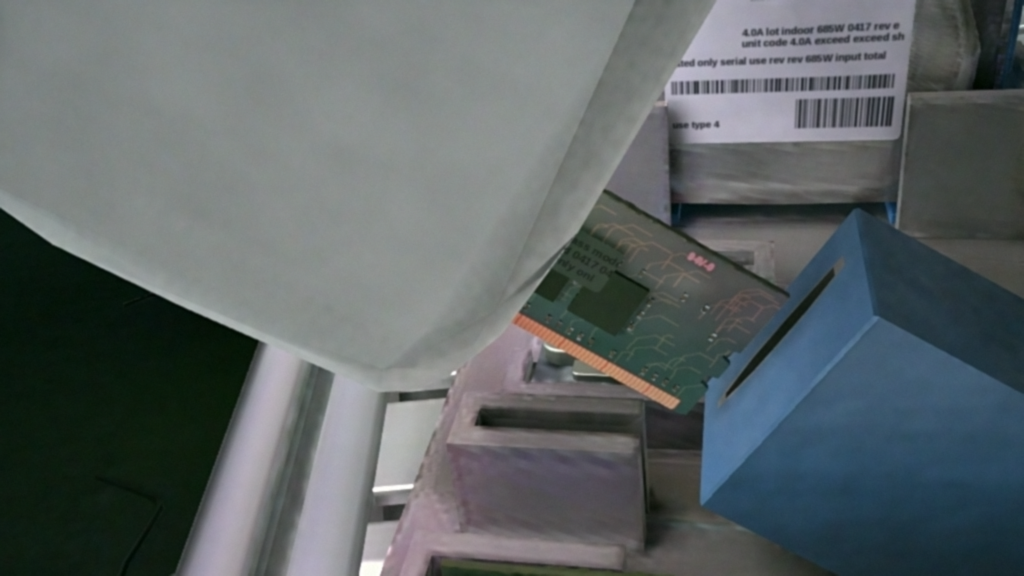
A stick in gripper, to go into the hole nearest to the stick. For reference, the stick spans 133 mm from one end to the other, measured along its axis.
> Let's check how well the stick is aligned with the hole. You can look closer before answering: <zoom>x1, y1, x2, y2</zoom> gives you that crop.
<zoom>520, 76, 1020, 576</zoom>
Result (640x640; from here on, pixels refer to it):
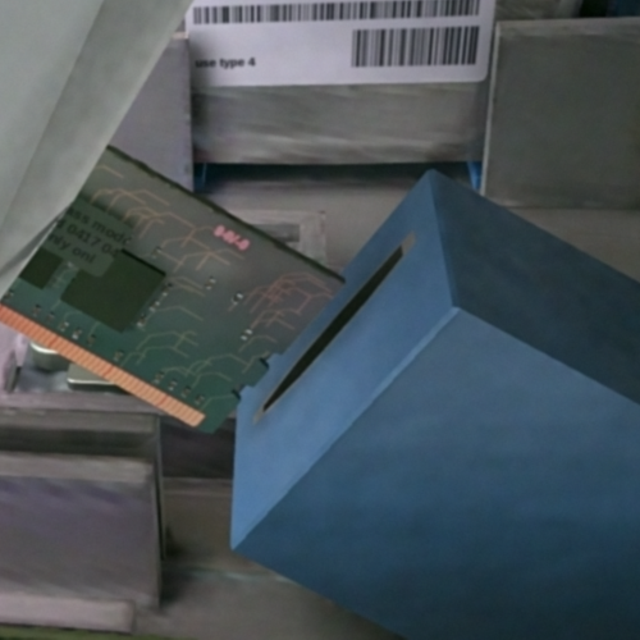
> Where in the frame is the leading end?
(274, 361)
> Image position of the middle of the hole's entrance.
(328, 334)
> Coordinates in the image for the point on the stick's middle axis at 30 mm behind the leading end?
(76, 251)
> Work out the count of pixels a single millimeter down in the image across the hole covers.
7.6
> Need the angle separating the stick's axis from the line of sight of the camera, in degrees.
70.9°
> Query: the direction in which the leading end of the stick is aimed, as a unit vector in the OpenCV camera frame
[0.87, 0.48, 0.11]
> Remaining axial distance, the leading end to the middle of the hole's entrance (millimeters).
5 mm
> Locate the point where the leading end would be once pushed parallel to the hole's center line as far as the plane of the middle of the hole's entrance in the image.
(308, 378)
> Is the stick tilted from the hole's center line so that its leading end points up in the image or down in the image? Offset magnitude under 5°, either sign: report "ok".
ok
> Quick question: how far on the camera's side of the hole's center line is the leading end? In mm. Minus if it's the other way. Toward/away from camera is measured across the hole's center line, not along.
+1
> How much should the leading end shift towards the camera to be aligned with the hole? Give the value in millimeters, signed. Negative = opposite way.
-1
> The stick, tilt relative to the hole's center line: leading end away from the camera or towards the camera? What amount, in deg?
away, 0.1°
